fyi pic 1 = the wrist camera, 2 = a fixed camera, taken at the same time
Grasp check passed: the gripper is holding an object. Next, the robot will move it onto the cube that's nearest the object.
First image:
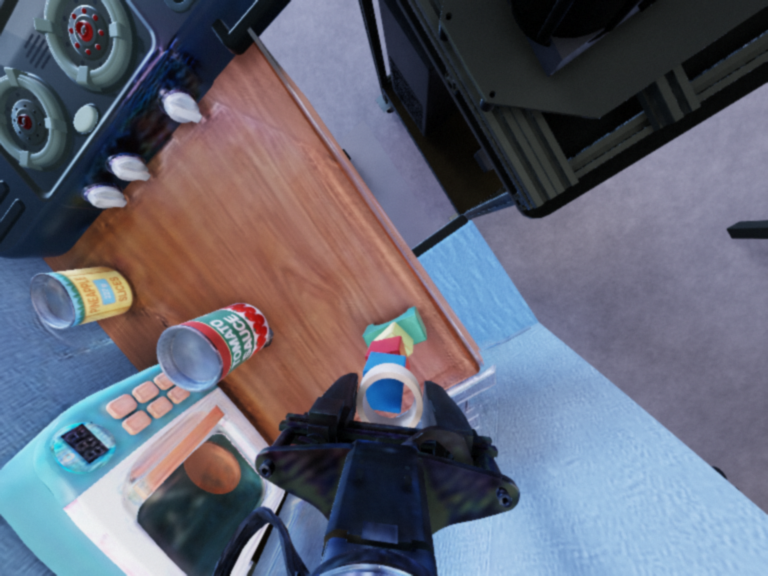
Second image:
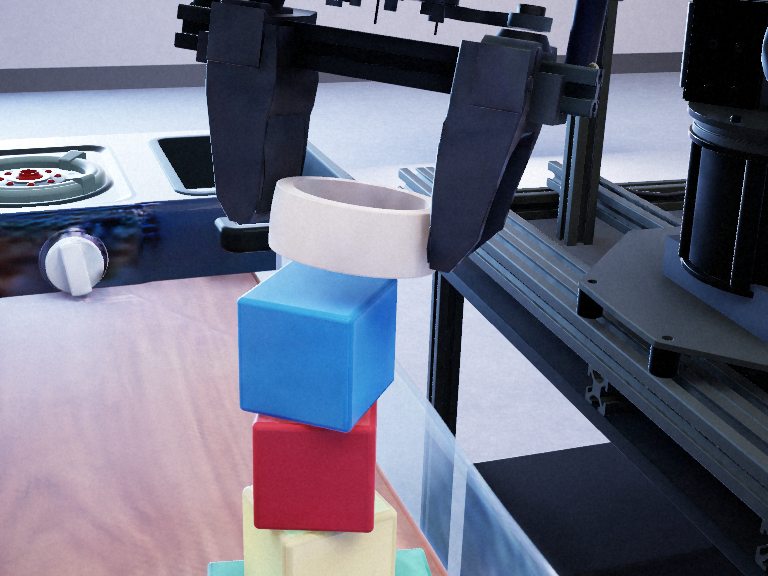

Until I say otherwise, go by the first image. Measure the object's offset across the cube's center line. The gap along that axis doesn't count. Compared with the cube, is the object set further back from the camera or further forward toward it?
Further forward
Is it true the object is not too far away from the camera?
Yes
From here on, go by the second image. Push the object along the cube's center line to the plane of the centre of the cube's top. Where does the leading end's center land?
[352, 282]
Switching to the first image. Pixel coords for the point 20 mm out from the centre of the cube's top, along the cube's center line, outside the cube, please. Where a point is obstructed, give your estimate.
[377, 412]
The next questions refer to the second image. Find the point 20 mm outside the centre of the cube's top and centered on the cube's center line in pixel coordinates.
[320, 204]
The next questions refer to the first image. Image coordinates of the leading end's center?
[390, 393]
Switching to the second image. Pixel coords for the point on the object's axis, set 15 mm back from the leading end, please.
[362, 193]
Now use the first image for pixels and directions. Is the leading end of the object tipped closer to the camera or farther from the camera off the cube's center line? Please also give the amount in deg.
farther, 10°
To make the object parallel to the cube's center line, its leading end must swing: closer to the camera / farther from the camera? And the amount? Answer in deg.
closer, 10°
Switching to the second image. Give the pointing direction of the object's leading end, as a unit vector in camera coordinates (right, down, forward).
[-0.15, 0.96, 0.23]
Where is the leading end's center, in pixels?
[352, 256]
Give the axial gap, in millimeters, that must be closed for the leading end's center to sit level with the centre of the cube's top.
6.7 mm
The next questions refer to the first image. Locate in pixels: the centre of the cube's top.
[381, 392]
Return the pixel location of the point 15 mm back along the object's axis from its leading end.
[389, 405]
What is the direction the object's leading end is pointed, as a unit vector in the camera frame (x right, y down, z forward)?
[0.05, -0.04, 1.00]
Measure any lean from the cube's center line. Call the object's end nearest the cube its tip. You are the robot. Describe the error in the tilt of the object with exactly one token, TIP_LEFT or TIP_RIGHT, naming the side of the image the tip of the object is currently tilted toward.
TIP_LEFT
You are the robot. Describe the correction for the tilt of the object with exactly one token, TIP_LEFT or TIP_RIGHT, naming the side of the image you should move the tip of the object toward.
TIP_RIGHT
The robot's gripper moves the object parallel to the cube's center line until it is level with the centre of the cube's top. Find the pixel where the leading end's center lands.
[391, 387]
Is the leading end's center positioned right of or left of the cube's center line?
right
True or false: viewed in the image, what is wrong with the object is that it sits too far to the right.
True
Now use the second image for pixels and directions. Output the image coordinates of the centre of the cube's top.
[319, 285]
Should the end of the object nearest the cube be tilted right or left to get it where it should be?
right
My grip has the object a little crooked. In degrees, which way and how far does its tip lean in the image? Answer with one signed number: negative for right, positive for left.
7°
